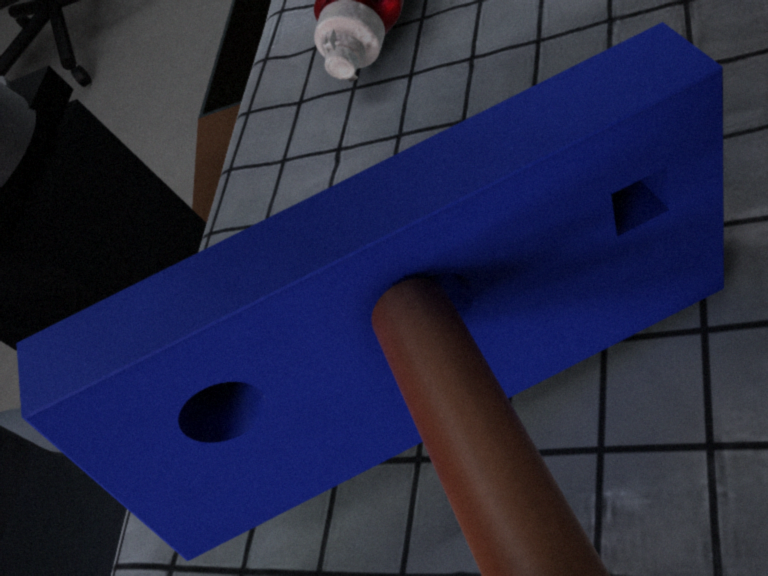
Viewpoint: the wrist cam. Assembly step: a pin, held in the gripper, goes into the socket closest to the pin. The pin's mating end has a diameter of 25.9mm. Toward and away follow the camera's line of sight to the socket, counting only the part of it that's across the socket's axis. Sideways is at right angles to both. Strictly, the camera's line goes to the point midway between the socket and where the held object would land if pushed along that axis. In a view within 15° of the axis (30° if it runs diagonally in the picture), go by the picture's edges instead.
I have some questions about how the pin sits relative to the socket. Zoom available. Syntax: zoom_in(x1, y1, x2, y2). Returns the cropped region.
zoom_in(190, 140, 570, 520)
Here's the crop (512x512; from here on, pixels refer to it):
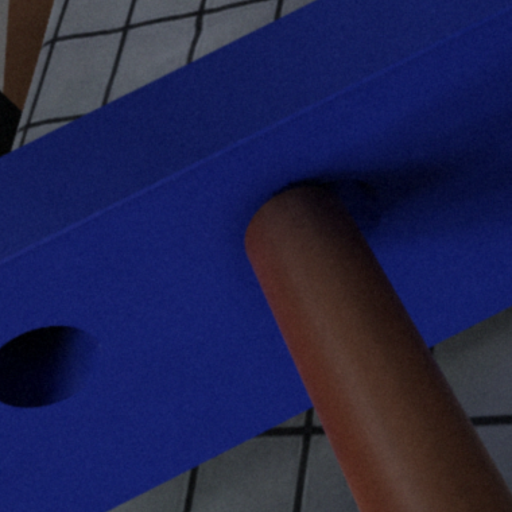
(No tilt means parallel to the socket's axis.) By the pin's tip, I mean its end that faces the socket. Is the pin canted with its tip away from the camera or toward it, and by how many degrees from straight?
Tip away from the camera, 6.6°
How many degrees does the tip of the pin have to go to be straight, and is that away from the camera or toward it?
6.6°, toward the camera
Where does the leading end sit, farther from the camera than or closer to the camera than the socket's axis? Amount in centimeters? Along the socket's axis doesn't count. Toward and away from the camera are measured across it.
0.78 cm closer
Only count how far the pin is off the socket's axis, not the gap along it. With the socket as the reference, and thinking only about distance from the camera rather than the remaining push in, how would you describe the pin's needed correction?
Further from the camera
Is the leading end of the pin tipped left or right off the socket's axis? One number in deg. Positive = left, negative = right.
-1.2
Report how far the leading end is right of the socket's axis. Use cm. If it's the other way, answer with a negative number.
-0.73
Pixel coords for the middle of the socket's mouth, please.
[328, 224]
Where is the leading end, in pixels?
[295, 229]
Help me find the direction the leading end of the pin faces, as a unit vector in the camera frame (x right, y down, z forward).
[-0.28, -0.58, 0.77]
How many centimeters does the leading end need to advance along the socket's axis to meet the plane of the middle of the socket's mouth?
0.30 cm
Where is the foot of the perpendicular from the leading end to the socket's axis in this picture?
[333, 233]
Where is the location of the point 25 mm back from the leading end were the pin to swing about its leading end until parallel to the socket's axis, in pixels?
[337, 304]
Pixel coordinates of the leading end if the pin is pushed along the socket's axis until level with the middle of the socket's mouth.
[291, 221]
